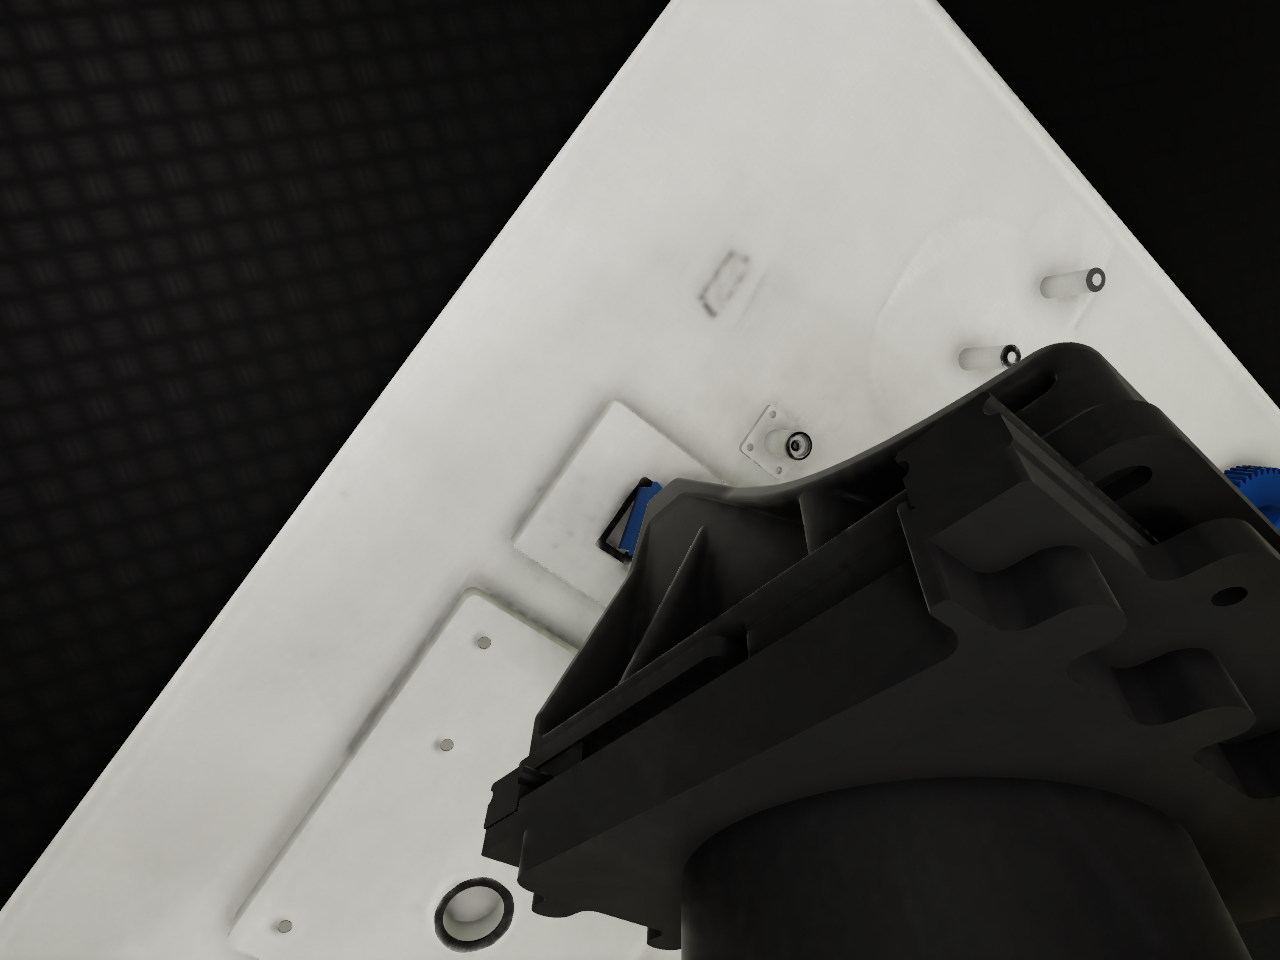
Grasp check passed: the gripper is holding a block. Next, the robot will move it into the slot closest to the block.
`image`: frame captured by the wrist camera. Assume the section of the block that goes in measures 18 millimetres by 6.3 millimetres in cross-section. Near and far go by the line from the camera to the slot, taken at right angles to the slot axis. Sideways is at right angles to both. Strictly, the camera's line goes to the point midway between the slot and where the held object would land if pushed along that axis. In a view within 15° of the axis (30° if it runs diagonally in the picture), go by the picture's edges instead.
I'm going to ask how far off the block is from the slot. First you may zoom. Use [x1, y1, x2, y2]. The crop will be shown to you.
[560, 430, 710, 580]
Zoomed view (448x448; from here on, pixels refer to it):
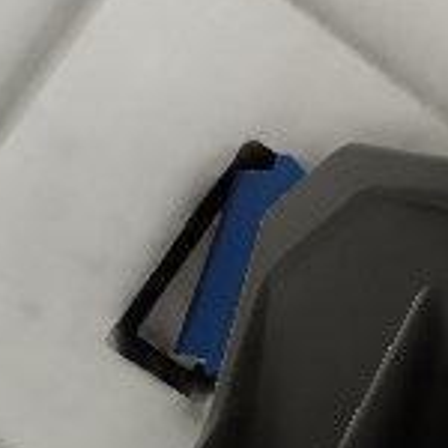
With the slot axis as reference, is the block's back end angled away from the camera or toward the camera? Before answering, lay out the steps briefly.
Leading end at x=233, y=271
10 mm back along its center line: x=282, y=278
If it were straight, that would be at x=266, y=291
The difference has a component of 8.5 px away from the camera
At about 10.51 px/mm, that's 8.5 / 10.51 = 0.8 mm
Its back end leans asin(0.8 / 10) = 5° that way, so its leading end points toward the camera
Final answer: away
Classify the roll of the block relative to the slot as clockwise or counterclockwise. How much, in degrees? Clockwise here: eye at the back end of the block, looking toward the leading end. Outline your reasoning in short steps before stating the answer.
Across its leading end, its midline runs from x=202, y=363 to x=264, y=181
Matched to the slot, that would run from x=184, y=353 to x=281, y=191
So it's rolled about 13° counterclockwise
Final answer: 13° counterclockwise
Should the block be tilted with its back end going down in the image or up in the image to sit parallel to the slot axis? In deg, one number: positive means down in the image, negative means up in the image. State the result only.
+10
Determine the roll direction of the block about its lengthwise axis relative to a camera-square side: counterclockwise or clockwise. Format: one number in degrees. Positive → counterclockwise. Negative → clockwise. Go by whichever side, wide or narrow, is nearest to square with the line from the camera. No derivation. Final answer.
-12
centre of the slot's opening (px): x=221, y=270
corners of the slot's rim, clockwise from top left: x=249, y=167, x=307, y=209, x=193, y=374, x=133, y=333
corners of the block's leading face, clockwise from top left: x=236, y=169, x=292, y=192, x=230, y=373, x=173, y=352
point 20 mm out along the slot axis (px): x=287, y=310
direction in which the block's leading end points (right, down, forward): [-0.44, -0.01, 0.90]
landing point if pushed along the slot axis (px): x=219, y=263
